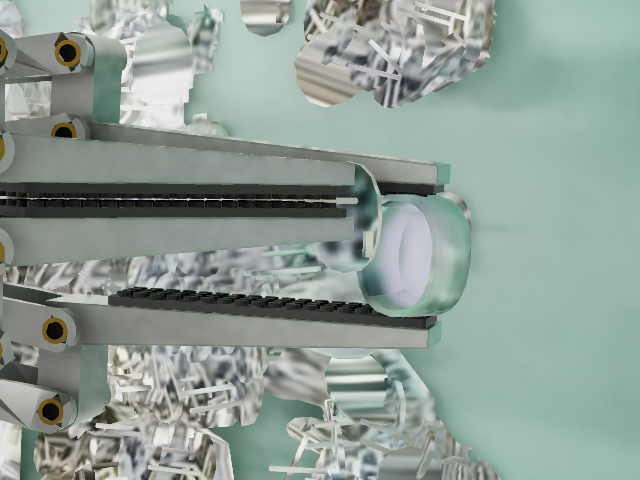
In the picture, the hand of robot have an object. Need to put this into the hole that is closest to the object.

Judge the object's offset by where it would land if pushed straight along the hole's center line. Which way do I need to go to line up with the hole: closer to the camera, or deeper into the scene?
Closer to the camera.
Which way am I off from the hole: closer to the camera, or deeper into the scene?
Deeper into the scene.
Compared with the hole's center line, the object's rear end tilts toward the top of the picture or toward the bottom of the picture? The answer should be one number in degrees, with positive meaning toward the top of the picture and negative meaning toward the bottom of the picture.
0
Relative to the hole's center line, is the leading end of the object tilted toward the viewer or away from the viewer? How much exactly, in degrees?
toward, 1°
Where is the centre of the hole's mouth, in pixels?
[395, 255]
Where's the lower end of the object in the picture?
[347, 217]
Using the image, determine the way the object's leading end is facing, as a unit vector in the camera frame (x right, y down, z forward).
[0.69, -0.02, 0.72]
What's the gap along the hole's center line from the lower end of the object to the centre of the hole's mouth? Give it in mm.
12.5 mm
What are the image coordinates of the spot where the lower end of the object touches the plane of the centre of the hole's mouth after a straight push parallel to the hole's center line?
[386, 217]
